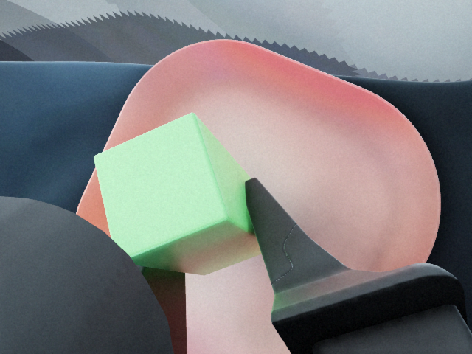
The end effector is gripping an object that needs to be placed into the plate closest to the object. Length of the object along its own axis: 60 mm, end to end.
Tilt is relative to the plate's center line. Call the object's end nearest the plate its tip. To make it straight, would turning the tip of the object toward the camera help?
Yes
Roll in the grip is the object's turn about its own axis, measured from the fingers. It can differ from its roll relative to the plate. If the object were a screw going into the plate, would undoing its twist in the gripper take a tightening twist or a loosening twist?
It would take a tightening twist of 2 degrees.
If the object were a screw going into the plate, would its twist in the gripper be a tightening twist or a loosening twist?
It would be a loosening twist of 2 degrees.
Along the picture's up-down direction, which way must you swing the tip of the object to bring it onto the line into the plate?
Upward
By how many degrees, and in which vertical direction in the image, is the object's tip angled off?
12° down
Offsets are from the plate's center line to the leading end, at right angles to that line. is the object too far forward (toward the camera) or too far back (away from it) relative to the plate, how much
too far forward, 1.2 mm
